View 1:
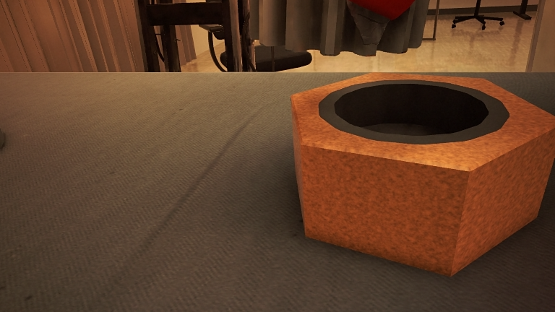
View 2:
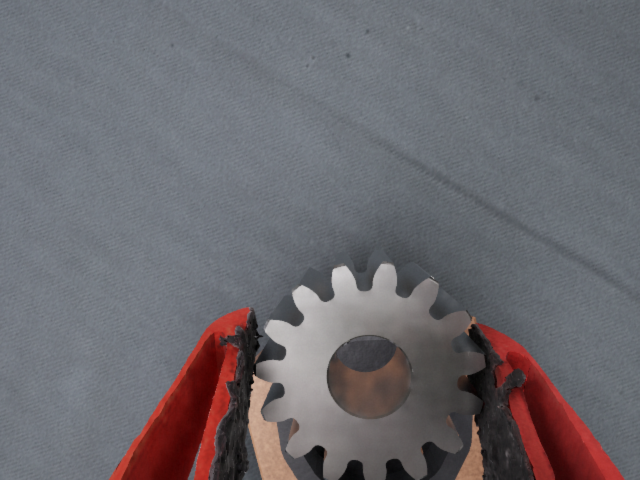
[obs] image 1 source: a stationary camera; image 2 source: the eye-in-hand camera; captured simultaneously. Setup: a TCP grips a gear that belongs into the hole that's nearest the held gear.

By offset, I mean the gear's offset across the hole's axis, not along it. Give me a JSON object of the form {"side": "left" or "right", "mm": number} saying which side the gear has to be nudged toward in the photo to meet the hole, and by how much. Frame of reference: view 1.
{"side": "right", "mm": 21}
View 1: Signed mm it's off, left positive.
21 mm
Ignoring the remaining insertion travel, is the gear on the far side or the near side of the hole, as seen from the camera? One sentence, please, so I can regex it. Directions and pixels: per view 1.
It is on the near side.
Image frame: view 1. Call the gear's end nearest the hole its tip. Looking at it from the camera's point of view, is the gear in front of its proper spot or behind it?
front
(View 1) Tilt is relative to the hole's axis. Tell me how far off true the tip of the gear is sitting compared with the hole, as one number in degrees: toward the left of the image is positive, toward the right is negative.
5.4°
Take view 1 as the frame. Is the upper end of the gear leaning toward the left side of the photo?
No
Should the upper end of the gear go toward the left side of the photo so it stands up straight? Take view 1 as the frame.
Yes
